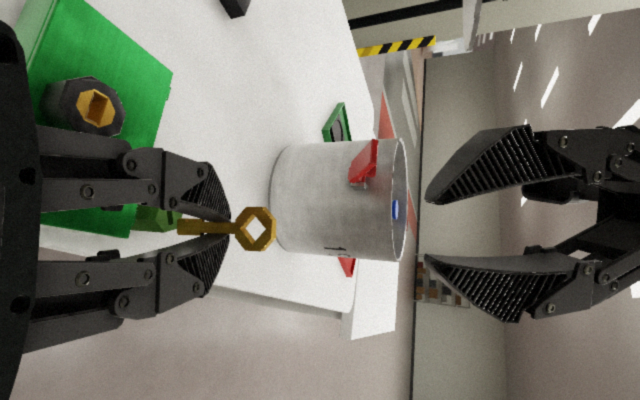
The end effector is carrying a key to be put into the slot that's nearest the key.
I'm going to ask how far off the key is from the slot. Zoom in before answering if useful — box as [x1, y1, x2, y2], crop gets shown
[150, 160, 250, 260]
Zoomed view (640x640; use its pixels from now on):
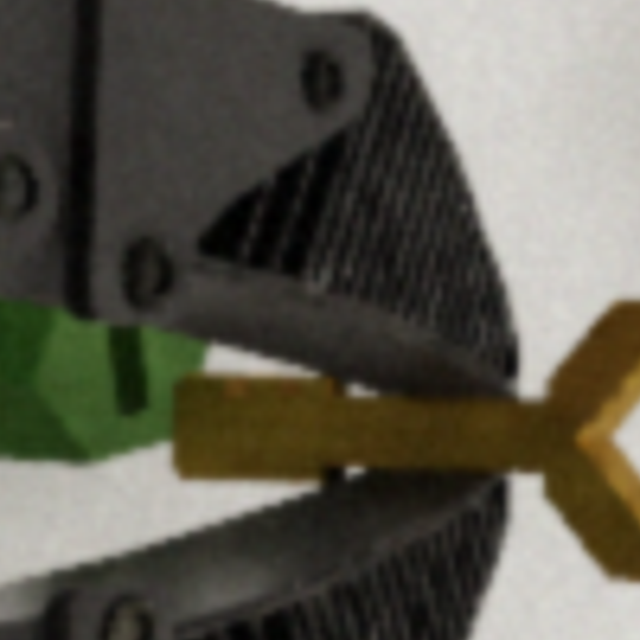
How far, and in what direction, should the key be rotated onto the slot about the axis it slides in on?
13 degrees counterclockwise
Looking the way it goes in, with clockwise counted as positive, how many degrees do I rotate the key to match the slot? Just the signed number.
-13
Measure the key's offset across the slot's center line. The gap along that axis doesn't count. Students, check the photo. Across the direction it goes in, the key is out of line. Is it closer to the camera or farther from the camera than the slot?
Farther
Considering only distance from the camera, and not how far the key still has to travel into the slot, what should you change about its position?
Move it closer to the camera
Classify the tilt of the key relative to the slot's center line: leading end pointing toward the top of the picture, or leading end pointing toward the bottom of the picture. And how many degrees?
Down, 2 degrees
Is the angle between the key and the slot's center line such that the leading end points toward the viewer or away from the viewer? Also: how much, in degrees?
Away, 1 degree
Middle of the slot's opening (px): [128, 359]
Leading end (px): [176, 425]
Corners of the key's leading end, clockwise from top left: [168, 376], [188, 376], [184, 473], [164, 474]
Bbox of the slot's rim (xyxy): [104, 300, 151, 418]
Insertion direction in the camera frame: [-0.93, -0.02, 0.38]
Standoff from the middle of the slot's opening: 4.5 mm
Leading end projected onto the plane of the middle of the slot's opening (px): [144, 423]
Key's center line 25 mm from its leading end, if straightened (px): [363, 437]
